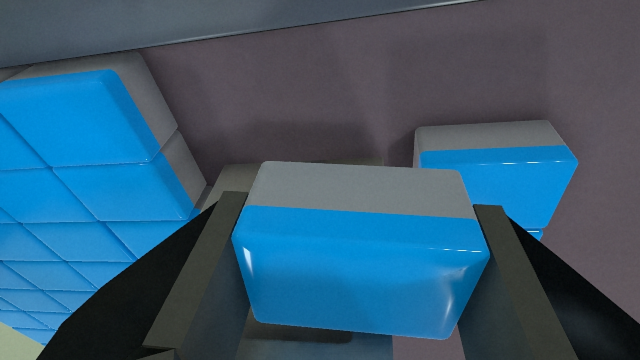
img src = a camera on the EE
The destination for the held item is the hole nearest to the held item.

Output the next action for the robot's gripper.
Tilt the held item's back end 8° to the left, pivoting on its leading end. Shift the held item 23 mm to the left and 12 mm away from the viewer. Then guide it straight in.

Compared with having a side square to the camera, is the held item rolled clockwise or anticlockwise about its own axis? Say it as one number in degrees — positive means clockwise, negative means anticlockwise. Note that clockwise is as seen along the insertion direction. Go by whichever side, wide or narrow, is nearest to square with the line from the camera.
-2

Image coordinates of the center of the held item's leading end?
(350, 288)

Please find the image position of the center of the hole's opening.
(272, 294)

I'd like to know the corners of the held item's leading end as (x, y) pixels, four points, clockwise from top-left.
(276, 246), (431, 258), (448, 343), (255, 324)

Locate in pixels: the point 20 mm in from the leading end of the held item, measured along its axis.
(354, 244)

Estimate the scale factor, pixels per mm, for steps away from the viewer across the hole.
2.7

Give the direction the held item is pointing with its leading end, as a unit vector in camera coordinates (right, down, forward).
[0.02, 0.78, 0.63]

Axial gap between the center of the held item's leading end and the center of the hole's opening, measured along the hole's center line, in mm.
7 mm

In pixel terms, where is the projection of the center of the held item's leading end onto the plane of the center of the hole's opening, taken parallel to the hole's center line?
(352, 300)
